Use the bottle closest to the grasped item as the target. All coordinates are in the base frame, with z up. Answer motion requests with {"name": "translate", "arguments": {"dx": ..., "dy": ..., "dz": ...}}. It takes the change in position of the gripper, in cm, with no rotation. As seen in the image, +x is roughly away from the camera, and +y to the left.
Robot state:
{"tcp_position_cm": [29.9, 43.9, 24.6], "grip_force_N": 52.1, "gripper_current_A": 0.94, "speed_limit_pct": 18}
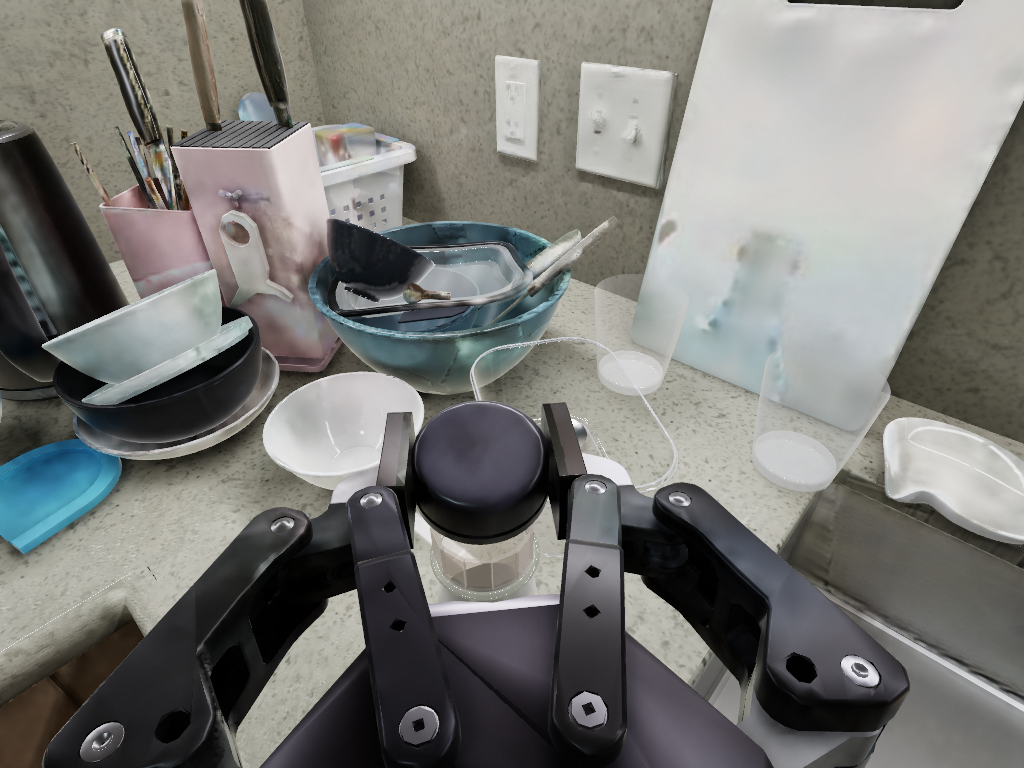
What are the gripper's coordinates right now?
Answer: [29.9, 43.9, 24.6]

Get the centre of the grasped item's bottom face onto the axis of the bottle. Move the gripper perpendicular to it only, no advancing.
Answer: {"name": "translate", "arguments": {"dx": 0.6, "dy": 0.1, "dz": 0.0}}

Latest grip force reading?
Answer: 52.1 N

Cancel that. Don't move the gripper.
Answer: {"name": "translate", "arguments": {"dx": 0.0, "dy": 0.0, "dz": 0.0}}
